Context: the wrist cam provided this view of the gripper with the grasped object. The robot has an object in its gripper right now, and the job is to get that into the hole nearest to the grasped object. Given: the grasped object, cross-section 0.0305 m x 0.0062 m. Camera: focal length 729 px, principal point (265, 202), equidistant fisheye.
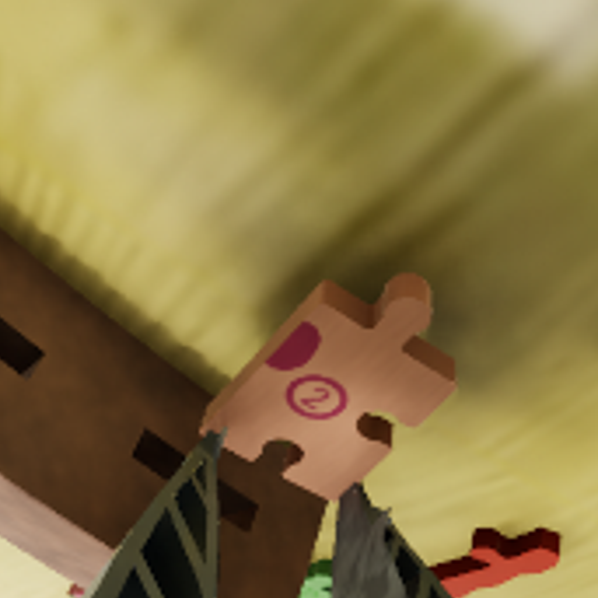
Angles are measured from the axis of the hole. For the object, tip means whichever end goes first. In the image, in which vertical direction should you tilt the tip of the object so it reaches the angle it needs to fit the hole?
Up
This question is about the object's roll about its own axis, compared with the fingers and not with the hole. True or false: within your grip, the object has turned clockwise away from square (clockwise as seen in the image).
True
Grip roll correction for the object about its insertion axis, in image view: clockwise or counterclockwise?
counterclockwise
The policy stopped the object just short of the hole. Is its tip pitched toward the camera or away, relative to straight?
Its tip is pitched toward the camera.
